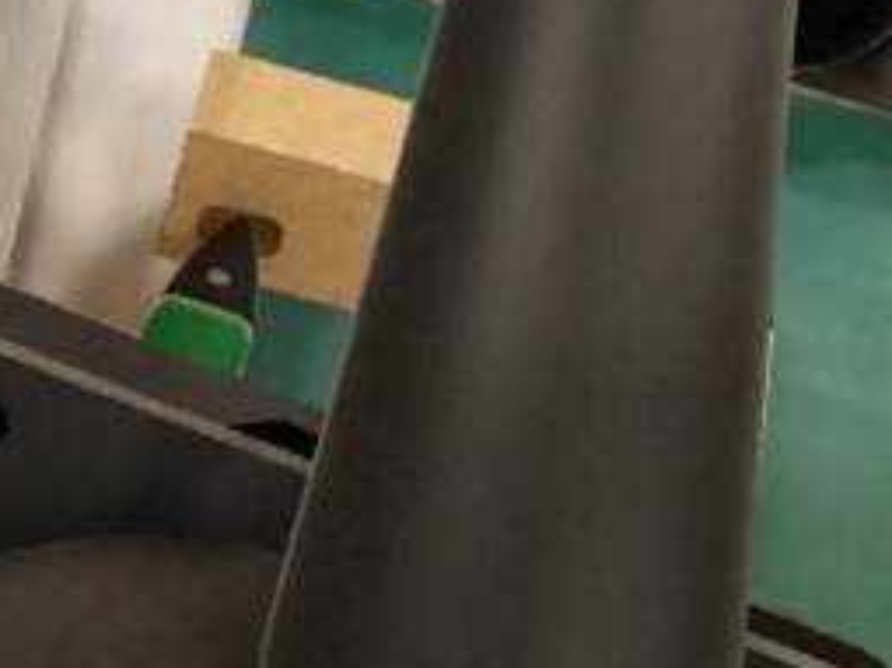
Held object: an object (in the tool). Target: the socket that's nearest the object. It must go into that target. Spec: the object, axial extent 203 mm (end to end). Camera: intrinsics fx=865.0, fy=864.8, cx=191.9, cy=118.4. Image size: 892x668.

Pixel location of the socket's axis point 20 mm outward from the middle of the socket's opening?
(230, 286)

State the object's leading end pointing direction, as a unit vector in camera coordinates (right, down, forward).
[0.27, -0.49, 0.83]

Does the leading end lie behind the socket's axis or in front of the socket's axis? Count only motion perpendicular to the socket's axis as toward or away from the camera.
in front

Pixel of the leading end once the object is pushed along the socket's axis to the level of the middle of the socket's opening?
(244, 215)

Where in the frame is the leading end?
(243, 218)

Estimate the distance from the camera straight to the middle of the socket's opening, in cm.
22.0 cm

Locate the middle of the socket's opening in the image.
(239, 232)

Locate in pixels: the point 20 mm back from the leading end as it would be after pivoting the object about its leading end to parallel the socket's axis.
(234, 272)

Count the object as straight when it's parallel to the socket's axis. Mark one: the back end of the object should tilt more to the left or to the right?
right

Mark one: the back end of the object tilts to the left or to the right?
left
